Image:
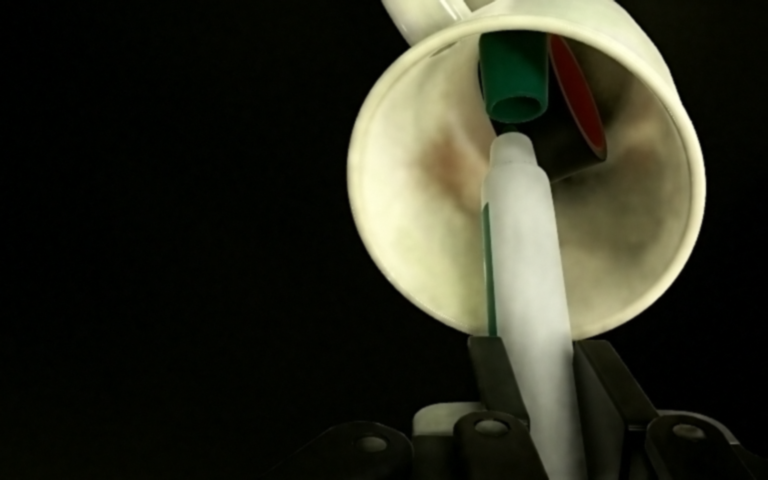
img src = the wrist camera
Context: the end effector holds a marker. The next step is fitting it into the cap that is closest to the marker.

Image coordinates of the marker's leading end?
(509, 128)

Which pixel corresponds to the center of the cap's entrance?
(516, 109)

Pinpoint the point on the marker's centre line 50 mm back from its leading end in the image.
(523, 273)

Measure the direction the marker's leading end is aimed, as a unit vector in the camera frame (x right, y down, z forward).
[0.04, -0.76, 0.64]

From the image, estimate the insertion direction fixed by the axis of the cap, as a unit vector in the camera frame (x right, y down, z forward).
[0.04, -0.94, 0.35]

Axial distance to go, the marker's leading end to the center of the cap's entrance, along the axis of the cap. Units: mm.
4 mm

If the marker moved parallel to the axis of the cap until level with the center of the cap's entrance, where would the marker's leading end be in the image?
(509, 116)

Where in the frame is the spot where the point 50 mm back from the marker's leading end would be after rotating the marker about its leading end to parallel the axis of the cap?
(512, 305)

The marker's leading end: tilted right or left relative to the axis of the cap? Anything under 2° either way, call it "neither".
Left

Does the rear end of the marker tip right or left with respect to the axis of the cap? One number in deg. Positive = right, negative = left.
3

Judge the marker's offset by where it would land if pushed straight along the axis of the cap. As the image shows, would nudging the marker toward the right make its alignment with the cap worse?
No

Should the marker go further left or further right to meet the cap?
right

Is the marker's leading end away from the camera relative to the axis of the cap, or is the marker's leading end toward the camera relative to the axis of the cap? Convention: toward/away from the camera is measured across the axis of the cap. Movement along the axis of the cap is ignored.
Away

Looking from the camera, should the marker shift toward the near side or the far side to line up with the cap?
Near side

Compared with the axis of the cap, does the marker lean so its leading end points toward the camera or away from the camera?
Away

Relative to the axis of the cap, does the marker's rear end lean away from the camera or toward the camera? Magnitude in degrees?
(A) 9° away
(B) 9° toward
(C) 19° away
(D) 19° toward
D
